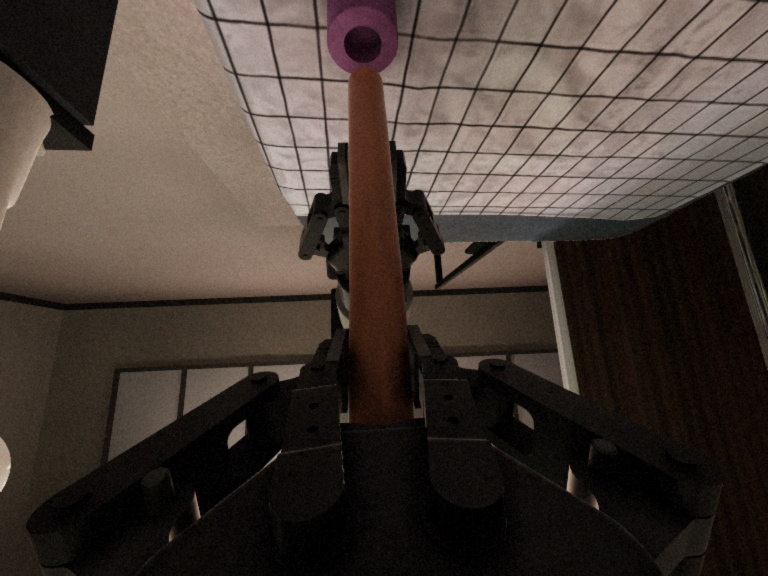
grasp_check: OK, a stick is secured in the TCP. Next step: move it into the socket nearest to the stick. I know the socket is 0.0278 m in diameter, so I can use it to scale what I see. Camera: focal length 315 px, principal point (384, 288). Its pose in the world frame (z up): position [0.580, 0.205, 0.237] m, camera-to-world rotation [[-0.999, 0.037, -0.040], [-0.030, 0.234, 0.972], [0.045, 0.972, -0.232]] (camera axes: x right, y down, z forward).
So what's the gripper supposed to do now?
Swing the stick's rear end 15.0 degrees farther from the camera, pivoting on its leading end. Move the stick 0.8 mm left and 8.6 mm closer to the camera. Then push it straight in.
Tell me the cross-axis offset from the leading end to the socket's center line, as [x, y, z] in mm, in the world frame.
[0.9, -8.6, 0.0]
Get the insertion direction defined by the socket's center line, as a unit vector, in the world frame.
[0.00, 0.00, -1.00]
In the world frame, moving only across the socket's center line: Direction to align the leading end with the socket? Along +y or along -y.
-y
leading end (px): (365, 84)
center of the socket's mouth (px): (362, 45)
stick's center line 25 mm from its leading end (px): (366, 104)
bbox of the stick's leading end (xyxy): [348, 65, 382, 101]
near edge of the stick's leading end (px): (364, 65)
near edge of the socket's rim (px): (362, 25)
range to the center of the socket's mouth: 29.3 cm
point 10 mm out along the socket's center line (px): (363, 56)
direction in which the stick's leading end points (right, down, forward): [-0.05, -0.88, 0.48]
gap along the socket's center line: 25.9 mm
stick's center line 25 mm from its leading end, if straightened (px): (366, 112)
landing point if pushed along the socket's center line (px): (364, 56)
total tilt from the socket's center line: 15.0 degrees
